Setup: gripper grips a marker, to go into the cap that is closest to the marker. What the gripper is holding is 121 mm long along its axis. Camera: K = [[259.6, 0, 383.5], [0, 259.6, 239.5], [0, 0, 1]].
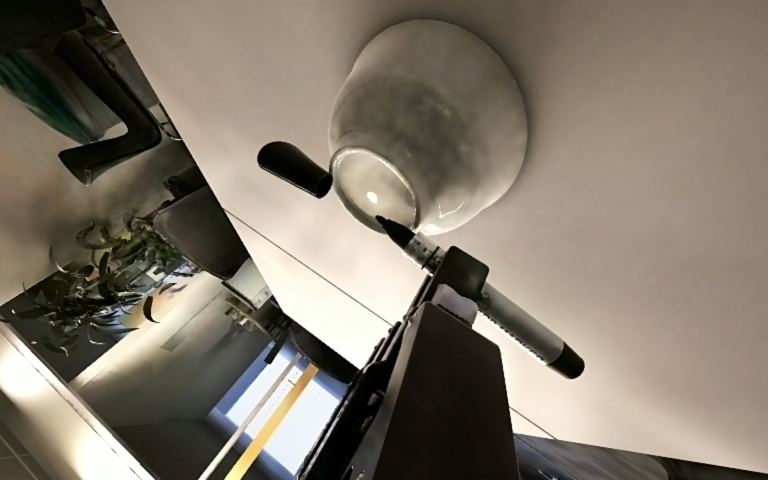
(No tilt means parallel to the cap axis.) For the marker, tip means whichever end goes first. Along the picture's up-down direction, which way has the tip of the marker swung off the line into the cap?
Upward
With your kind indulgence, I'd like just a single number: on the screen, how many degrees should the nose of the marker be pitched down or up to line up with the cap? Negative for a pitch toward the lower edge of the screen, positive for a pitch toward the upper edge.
-8°
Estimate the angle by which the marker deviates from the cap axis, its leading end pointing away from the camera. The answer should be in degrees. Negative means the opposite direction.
-2
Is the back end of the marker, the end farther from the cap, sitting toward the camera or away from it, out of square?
Away from it
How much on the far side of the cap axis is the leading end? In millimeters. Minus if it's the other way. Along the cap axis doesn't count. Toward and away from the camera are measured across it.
3.2
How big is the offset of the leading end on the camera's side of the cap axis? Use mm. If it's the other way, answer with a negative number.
-3.2
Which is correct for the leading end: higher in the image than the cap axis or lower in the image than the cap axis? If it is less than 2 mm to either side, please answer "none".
none
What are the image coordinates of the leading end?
(375, 215)
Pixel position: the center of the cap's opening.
(324, 186)
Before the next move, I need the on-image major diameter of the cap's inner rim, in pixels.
24 px
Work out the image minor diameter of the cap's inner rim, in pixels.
12 px
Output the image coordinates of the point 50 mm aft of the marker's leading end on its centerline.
(450, 273)
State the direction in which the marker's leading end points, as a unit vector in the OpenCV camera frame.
[-0.78, -0.61, 0.16]
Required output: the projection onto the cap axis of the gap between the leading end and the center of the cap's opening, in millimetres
33.2 mm
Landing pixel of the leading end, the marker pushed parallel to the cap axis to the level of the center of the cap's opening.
(326, 188)
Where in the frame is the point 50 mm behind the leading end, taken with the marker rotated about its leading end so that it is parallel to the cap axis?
(458, 263)
